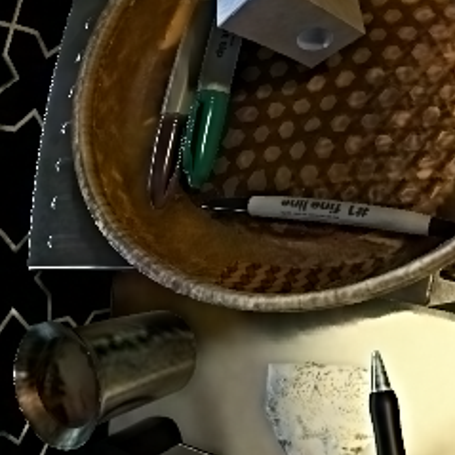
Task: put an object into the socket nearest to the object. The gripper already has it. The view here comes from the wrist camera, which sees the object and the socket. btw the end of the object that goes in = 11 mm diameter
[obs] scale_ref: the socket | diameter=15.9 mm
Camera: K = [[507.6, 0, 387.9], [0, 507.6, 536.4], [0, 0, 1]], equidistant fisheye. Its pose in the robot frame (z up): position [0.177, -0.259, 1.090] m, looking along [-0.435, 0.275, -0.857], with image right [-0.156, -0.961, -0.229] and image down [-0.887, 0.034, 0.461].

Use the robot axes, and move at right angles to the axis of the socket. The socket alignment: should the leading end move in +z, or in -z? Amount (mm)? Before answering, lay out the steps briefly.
Move right ≈ -4.6 mm, along [-0.02, -0.96, -0.28]
Move away from the camera ≈ -3.4 mm, along [-0.26, 0.27, -0.93]
z: -4.6 × -0.28 + -3.4 × -0.93 = 4.4 mm
Final answer: +z, 4.4 mm
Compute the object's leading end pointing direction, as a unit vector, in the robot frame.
[0.98, 0.04, -0.18]
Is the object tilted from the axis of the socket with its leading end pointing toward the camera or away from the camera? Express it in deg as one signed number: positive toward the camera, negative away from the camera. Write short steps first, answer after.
If it were straight, the object would be seen about 80° from end-on
It's seen about 84° from end-on
Its back end leans 84 - 80 = 4° away from the camera, so its leading end points toward the camera
Final answer: 4
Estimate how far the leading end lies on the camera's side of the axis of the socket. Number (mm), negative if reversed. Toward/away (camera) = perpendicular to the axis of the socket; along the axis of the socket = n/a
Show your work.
Leading end at [375, 351], socket at [315, 39]
Gap along the axis ≈ 154.0 mm
Pushed straight in, it lands at [326, 42]
Its miss has a component of 4.7 px away from the camera
Scale that way ≈ 1.4 px/mm
Offset = 4.7 / 1.4 = 3.4 mm
Final answer: -3.4
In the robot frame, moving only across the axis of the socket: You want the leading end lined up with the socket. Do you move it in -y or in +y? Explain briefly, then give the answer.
Move right ≈ -4.6 mm, along [-0.02, -0.96, -0.28]
Move away from the camera ≈ -3.4 mm, along [-0.26, 0.27, -0.93]
y: -4.6 × -0.96 + -3.4 × 0.27 = 3.5 mm
Final answer: +y
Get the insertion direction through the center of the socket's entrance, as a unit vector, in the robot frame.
[0.96, 0.06, -0.26]
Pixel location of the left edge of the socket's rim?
[296, 42]
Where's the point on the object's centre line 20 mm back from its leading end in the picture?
[383, 405]
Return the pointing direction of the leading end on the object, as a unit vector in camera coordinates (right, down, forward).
[-0.15, -0.95, -0.26]
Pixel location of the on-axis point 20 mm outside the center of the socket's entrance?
[319, 67]
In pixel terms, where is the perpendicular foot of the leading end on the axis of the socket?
[362, 351]
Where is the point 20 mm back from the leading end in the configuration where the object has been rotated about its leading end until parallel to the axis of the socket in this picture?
[383, 405]
